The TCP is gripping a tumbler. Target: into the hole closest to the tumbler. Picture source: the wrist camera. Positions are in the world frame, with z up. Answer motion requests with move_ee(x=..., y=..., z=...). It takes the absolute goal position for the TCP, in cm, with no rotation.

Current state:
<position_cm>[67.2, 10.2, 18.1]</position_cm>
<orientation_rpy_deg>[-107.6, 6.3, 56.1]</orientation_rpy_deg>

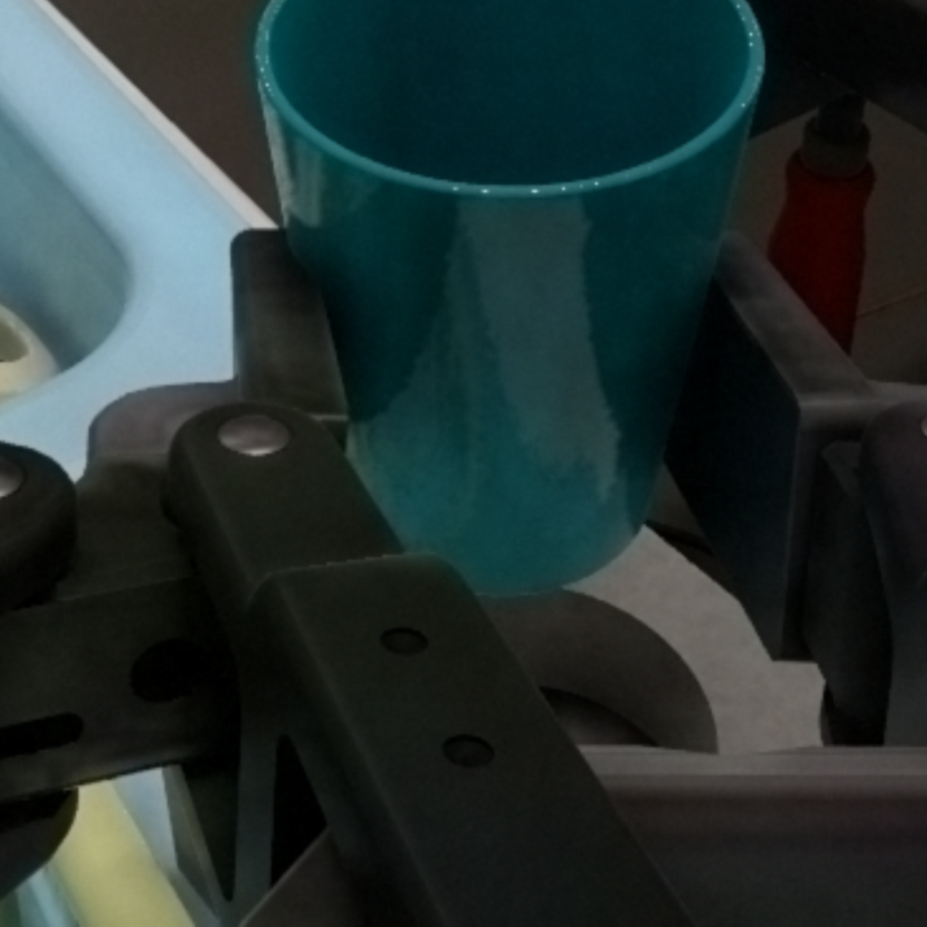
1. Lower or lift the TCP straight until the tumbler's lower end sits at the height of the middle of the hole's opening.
move_ee(x=67.2, y=10.2, z=15.2)
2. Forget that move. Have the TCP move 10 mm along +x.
move_ee(x=68.2, y=10.2, z=18.1)
